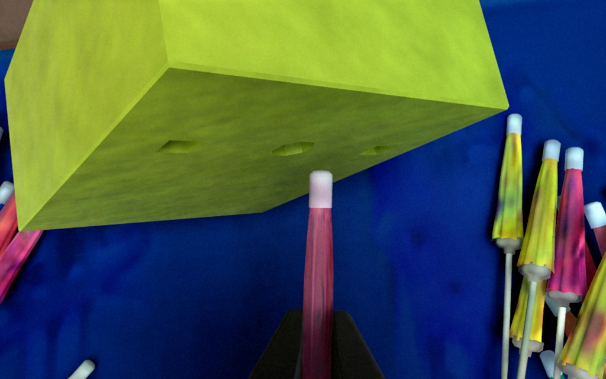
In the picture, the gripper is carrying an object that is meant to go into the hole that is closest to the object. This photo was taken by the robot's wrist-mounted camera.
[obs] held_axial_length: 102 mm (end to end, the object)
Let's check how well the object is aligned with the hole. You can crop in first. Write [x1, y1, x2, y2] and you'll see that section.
[190, 100, 420, 330]
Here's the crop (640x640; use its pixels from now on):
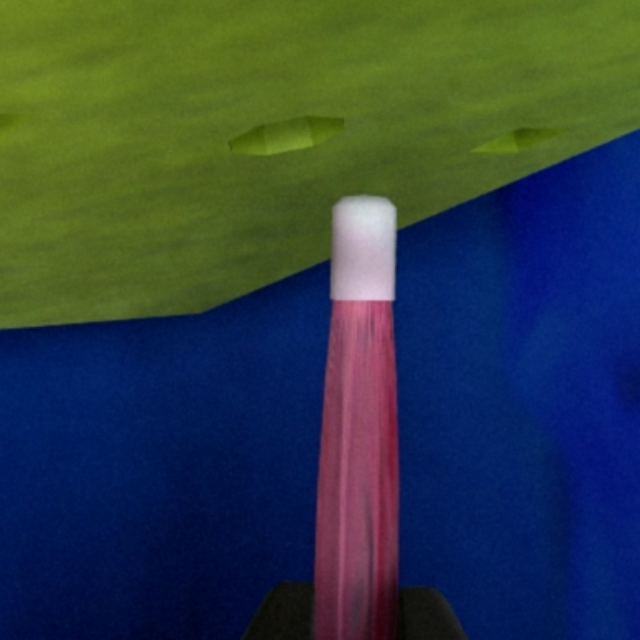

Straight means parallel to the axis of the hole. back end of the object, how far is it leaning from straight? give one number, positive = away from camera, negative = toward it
+10°

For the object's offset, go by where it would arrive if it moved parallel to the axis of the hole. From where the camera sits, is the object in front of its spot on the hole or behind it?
behind

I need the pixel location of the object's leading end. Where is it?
(364, 195)

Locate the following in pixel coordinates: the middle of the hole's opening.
(287, 136)

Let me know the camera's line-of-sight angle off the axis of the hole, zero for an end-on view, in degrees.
75

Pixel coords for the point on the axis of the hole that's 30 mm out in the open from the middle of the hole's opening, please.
(363, 517)

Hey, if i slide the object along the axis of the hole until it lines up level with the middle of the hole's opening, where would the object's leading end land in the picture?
(351, 130)

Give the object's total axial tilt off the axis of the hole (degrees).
16
